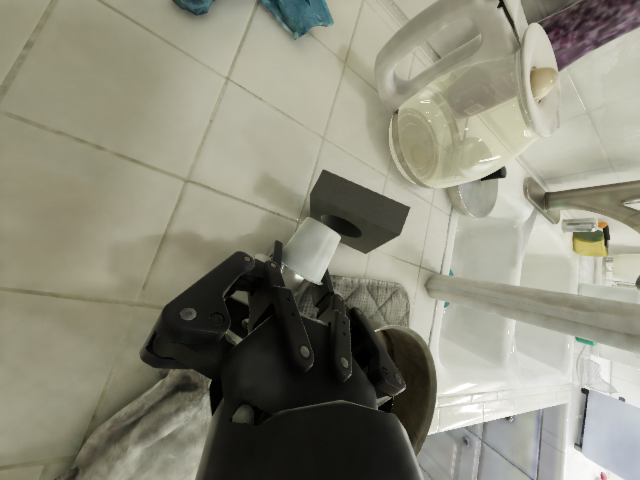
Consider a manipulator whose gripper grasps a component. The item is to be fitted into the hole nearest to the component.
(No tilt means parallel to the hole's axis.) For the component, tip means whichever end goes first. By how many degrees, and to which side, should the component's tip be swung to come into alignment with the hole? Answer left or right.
6 degrees, left
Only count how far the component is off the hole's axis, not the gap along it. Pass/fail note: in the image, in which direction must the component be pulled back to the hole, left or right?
Right
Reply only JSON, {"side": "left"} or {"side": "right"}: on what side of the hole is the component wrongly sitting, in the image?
{"side": "left"}
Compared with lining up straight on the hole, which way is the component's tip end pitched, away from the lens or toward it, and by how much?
Toward the lens, 11°
